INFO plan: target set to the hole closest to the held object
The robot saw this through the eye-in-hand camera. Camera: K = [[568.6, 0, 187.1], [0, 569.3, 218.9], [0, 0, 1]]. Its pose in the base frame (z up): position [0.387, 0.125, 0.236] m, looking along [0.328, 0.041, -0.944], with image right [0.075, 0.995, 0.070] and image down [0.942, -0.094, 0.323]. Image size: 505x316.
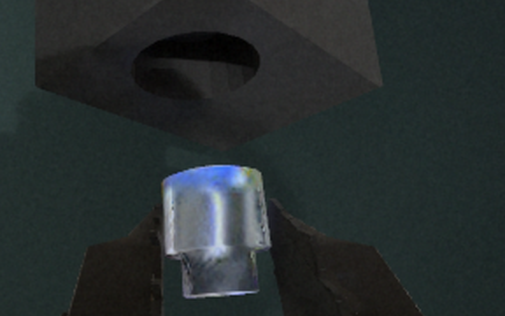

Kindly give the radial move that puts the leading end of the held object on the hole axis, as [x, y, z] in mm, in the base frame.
[-5.3, -2.1, 7.7]
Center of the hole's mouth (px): [195, 69]
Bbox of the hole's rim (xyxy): [131, 31, 260, 99]

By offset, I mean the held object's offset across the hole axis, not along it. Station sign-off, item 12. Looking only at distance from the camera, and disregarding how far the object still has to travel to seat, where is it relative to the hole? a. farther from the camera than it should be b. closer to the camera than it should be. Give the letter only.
a

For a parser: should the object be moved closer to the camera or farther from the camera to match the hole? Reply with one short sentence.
It should be moved closer to the camera.
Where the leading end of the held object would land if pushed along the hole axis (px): [203, 89]

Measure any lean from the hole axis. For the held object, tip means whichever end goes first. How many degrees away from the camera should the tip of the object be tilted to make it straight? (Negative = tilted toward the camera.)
4.8°

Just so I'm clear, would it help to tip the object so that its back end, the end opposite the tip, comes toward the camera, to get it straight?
Yes
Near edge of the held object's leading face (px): [210, 161]
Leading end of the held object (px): [211, 175]
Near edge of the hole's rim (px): [192, 31]
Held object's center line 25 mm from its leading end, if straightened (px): [221, 288]
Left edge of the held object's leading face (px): [161, 180]
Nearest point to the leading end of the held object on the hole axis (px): [203, 160]
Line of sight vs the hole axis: 60.2°

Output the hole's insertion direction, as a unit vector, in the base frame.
[-0.83, 0.03, -0.56]
